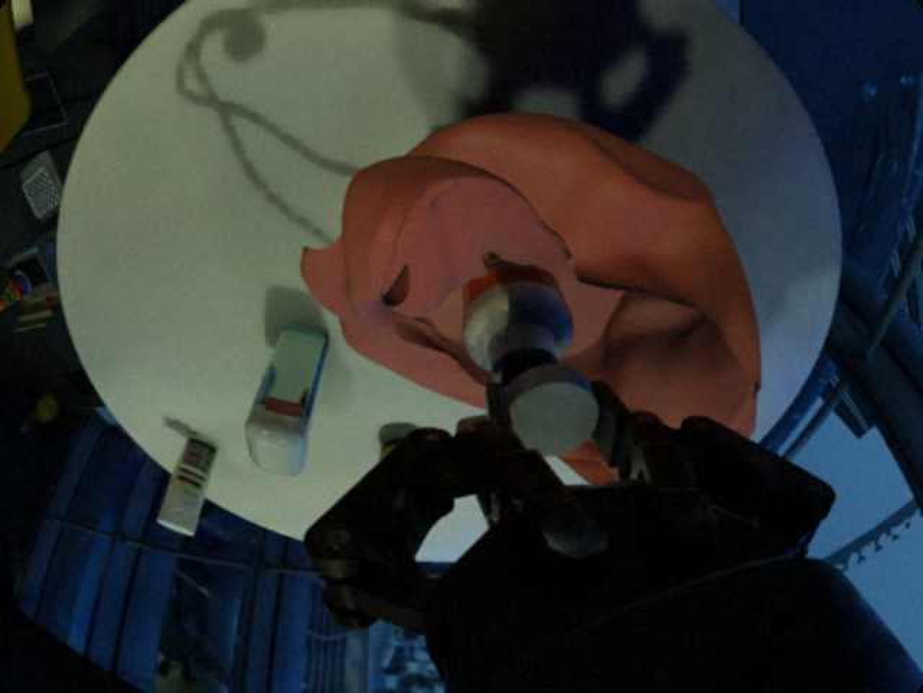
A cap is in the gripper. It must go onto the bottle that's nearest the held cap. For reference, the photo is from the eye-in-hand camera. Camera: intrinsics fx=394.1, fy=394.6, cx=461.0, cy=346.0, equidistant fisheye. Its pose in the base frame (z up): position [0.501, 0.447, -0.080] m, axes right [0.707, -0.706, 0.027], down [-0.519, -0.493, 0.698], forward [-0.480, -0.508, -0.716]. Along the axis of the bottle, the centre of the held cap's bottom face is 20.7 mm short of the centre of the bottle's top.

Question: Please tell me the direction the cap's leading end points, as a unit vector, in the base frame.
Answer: [-0.16, -0.21, -0.96]

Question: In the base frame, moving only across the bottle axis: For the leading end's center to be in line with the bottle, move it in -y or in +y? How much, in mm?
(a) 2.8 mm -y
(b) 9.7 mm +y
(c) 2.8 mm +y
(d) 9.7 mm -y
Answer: c

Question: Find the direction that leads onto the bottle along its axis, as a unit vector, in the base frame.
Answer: [0.00, 0.00, -1.00]

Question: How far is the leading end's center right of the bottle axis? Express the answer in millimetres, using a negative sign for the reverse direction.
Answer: 6.5

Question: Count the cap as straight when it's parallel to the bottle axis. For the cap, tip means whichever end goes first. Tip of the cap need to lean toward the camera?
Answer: Yes

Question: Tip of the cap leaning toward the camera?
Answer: No

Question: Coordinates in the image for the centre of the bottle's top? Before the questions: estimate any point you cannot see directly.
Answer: x=525, y=371

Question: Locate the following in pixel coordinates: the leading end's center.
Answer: x=546, y=404

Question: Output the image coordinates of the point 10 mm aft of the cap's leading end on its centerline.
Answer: x=551, y=419

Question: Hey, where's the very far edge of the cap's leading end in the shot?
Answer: x=553, y=437

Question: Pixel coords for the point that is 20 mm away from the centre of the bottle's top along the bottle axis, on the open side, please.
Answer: x=531, y=406

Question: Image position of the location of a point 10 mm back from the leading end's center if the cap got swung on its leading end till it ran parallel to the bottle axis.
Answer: x=550, y=423

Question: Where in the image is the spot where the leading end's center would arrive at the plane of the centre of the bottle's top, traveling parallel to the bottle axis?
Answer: x=539, y=368
